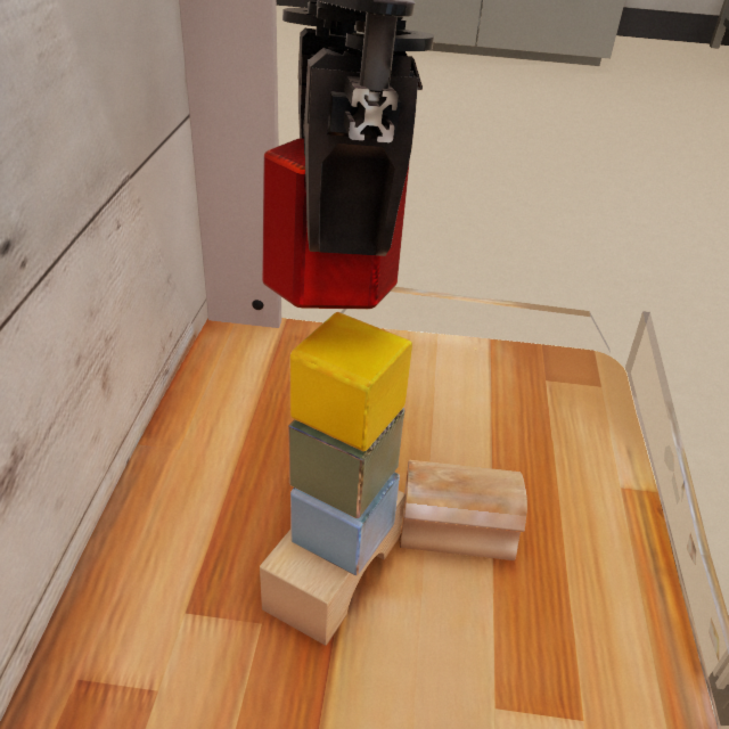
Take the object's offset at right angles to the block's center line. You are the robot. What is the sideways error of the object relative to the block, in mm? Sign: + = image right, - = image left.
-7.7 mm

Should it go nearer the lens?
Yes

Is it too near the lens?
No

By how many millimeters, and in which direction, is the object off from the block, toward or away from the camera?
8.2 mm away from the camera

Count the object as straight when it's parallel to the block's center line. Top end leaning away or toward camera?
away
